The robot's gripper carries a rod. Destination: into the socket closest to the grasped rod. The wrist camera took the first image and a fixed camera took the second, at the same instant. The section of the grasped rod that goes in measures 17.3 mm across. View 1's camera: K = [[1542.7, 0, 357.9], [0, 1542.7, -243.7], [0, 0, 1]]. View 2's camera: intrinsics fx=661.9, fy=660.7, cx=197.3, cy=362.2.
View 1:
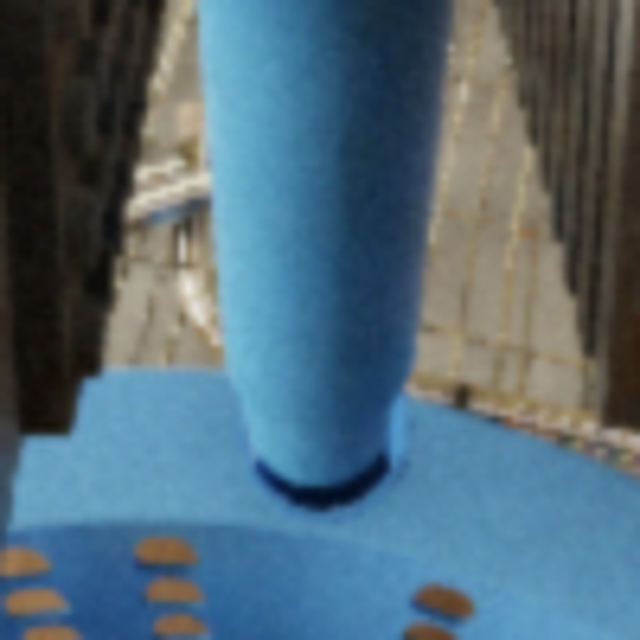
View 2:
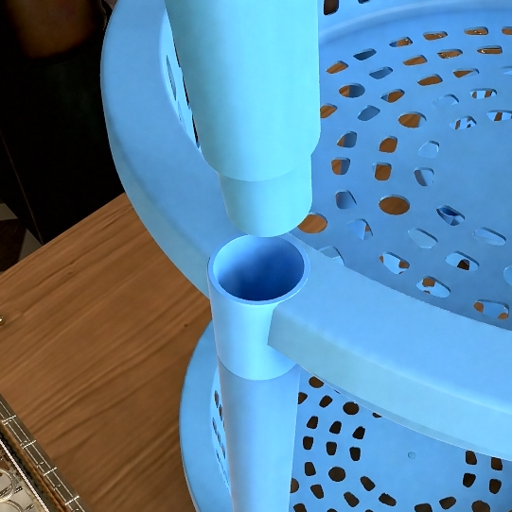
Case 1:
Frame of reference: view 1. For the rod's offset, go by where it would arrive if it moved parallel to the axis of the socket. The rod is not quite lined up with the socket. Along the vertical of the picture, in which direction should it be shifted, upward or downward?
Upward

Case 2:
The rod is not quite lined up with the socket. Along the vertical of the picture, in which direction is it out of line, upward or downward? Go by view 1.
Downward

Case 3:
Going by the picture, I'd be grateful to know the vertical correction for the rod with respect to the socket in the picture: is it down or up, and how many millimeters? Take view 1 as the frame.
Up, 2.7 mm

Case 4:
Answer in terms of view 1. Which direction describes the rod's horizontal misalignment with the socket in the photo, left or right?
Left

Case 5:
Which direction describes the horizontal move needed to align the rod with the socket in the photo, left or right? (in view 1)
Right

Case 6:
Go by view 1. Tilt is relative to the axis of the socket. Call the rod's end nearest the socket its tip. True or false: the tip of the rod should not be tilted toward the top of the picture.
False
